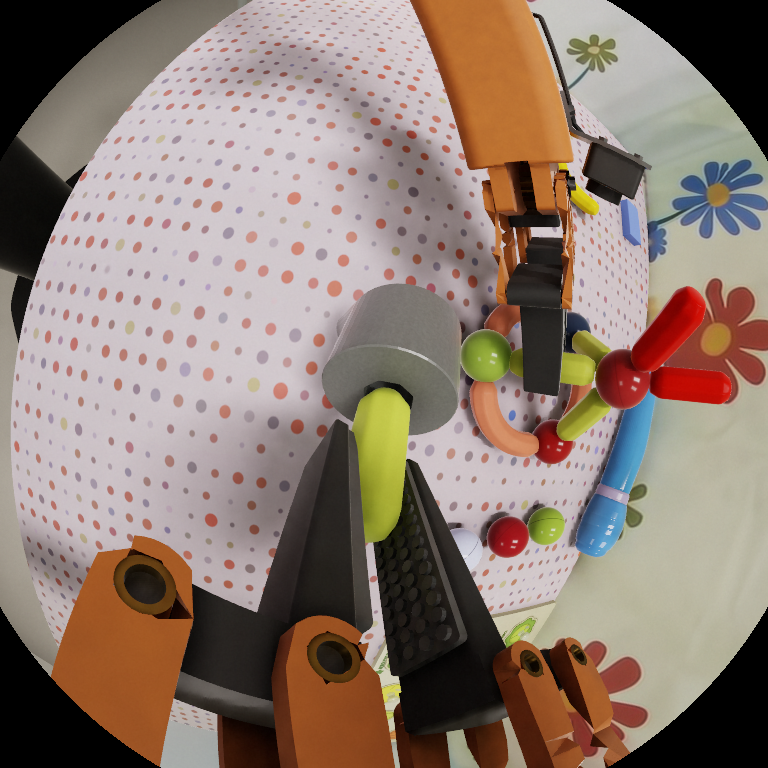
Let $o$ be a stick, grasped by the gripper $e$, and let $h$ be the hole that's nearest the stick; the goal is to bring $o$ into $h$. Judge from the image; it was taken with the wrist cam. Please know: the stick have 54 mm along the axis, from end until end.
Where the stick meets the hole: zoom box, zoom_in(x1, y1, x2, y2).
zoom_in(270, 360, 510, 600)
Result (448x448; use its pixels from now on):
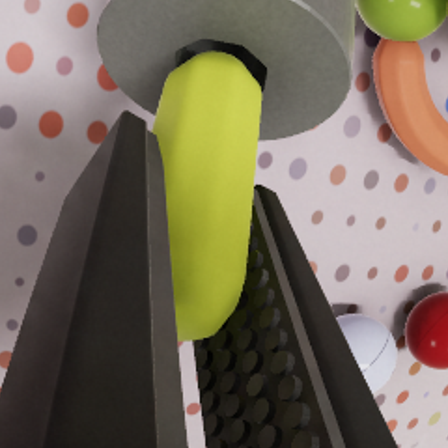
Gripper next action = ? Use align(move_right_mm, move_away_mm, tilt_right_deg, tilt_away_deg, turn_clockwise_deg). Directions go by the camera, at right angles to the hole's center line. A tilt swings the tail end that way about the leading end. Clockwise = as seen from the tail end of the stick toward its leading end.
align(0.5, 1.6, -2, 13, 0)
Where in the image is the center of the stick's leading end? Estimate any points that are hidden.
[216, 75]
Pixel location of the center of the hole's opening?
[220, 71]
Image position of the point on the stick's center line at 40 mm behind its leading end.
[185, 245]
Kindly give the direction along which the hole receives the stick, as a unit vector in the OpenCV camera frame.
[0.20, -0.74, 0.64]
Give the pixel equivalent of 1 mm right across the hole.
4.9
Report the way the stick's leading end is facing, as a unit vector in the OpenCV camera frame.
[0.12, -0.59, 0.80]
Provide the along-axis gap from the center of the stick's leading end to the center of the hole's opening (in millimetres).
2.2 mm
